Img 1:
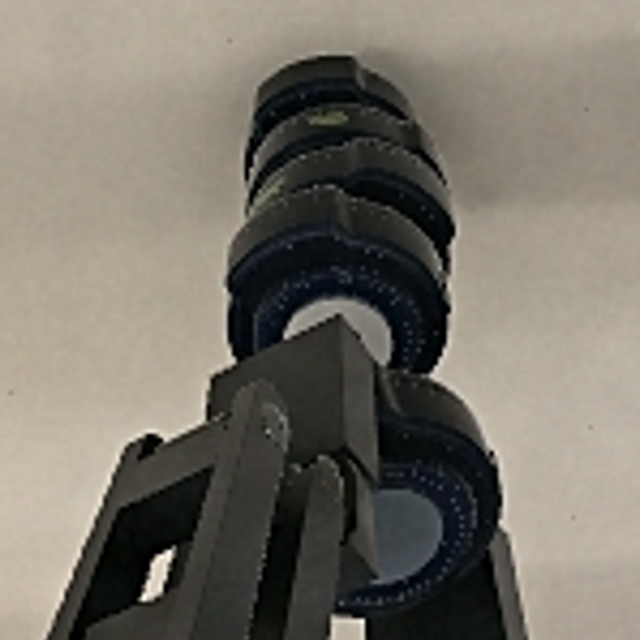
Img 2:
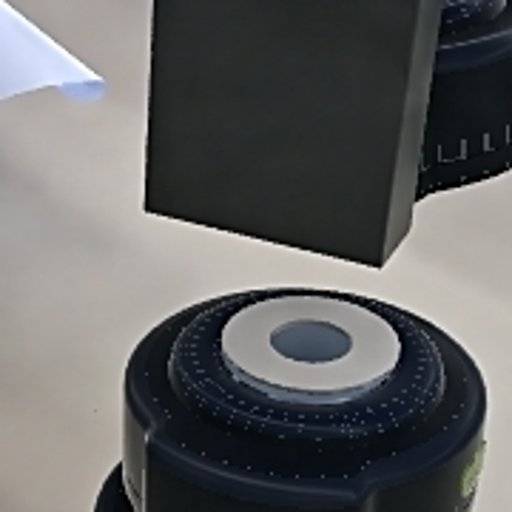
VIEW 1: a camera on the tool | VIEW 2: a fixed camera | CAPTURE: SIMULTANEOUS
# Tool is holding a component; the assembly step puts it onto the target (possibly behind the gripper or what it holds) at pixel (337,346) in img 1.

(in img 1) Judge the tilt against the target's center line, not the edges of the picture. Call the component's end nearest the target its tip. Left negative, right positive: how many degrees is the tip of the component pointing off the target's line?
-8°
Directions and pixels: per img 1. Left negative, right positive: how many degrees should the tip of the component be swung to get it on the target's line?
8°
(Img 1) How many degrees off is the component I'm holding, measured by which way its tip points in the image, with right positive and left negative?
-8°
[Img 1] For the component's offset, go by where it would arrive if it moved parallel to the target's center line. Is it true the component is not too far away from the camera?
No
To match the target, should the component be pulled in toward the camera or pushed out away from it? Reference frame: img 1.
Pulled in
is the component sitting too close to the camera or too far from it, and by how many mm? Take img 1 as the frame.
too far from the camera, 6.3 mm
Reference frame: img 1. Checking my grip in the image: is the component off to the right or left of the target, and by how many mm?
Right, 2.7 mm
